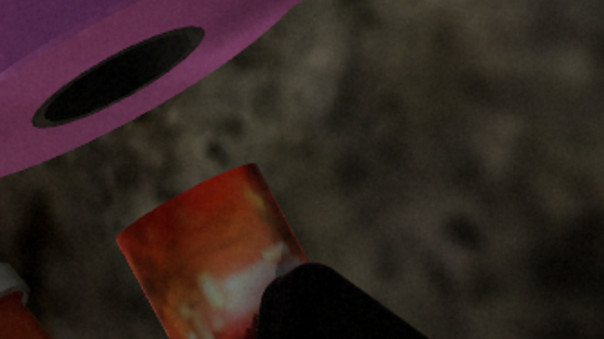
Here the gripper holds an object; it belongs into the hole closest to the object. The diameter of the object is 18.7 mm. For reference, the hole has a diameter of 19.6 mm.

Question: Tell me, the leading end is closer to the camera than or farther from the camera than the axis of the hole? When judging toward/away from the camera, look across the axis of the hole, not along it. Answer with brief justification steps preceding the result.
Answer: Leading end at (186, 202), hole at (118, 78)
Gap along the axis ≈ 16.4 mm
Pushed straight in, it lands at (120, 82)
Its miss has a component of 4.6 px farther from the camera
Scale that way ≈ 1.88 px/mm
Offset = 4.6 / 1.88 = 2.4 mm
=> Farther

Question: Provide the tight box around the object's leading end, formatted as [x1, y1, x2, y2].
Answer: [116, 162, 256, 240]

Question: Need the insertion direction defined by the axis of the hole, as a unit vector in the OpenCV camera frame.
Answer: [-0.47, -0.87, 0.15]

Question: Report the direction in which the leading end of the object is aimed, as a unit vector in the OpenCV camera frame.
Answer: [-0.47, -0.87, 0.15]

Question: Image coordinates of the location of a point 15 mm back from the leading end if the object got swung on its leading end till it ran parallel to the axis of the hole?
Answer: (248, 315)

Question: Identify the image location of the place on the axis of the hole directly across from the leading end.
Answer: (185, 200)
